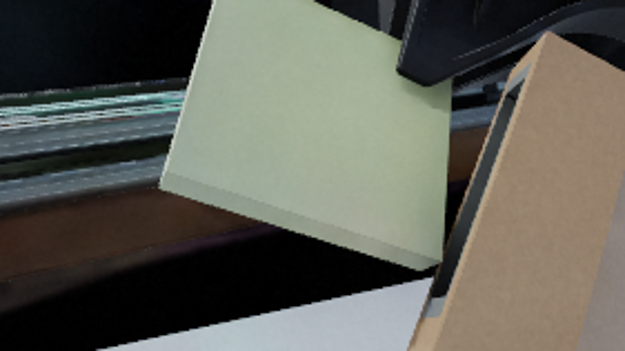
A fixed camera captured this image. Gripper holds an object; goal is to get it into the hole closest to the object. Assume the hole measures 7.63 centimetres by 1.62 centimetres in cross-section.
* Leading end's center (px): (437, 162)
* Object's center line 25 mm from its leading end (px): (365, 138)
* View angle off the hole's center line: 77 degrees
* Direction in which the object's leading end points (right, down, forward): [0.89, 0.28, 0.36]
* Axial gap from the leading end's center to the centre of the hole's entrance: 11.2 mm
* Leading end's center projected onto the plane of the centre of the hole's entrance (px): (468, 177)
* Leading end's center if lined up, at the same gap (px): (445, 167)
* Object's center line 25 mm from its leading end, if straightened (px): (367, 127)
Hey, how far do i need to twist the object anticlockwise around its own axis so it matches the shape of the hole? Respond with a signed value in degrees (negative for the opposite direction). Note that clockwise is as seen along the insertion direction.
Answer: -10
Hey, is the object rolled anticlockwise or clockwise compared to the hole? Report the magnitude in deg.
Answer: 10 degrees anticlockwise
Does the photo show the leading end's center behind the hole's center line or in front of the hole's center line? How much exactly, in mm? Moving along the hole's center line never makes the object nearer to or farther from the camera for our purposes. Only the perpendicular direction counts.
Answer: Hard to tell from this view: somewhere between 15.0 mm behind and 28.0 mm behind. A closer look or another angle would help.
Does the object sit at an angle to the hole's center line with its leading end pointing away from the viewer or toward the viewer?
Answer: Away
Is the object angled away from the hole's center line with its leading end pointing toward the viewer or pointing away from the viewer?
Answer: Away
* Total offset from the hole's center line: 18.0 mm
